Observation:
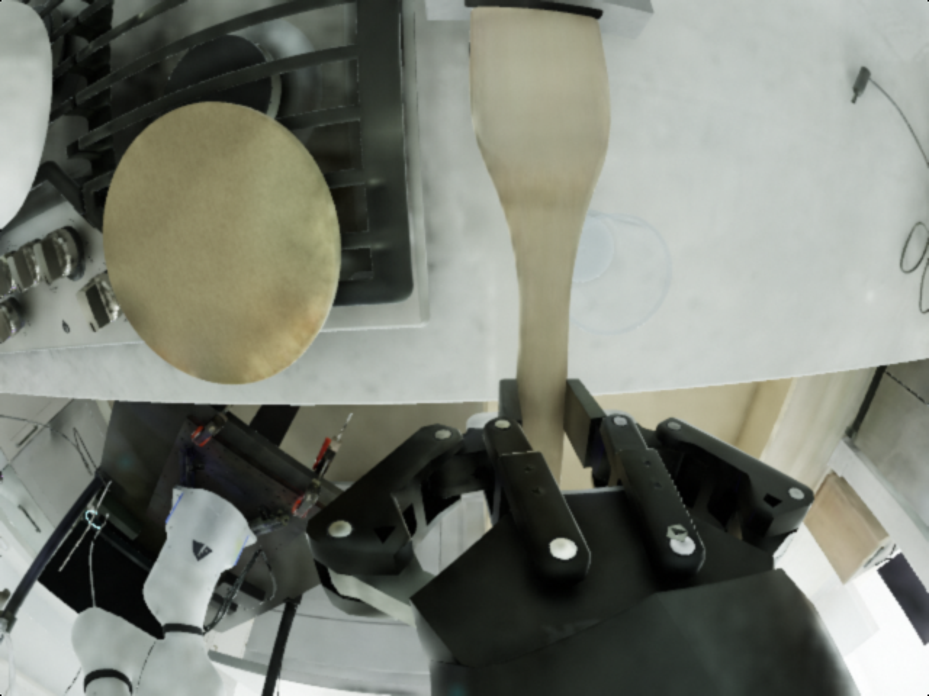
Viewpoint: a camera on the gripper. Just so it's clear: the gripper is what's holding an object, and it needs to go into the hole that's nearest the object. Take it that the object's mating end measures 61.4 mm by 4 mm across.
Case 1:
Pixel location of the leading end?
[535, 9]
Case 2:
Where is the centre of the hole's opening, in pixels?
[535, 5]
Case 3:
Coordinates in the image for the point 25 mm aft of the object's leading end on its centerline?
[538, 51]
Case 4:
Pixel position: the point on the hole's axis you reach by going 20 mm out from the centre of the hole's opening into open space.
[538, 34]
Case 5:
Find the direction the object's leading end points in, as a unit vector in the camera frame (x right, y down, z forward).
[0.00, -0.98, -0.19]
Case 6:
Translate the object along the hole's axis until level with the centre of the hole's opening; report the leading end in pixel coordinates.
[535, 5]
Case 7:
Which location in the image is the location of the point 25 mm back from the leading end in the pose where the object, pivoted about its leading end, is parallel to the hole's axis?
[539, 47]
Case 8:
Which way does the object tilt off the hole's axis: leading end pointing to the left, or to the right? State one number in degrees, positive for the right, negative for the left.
1.1
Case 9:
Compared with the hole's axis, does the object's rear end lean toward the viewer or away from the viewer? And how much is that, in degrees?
6.9° away
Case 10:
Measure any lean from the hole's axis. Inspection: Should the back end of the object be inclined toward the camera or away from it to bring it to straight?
The back end should be inclined 6.9° toward the camera.
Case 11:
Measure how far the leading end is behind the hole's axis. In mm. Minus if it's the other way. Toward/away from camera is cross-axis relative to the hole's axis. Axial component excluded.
0
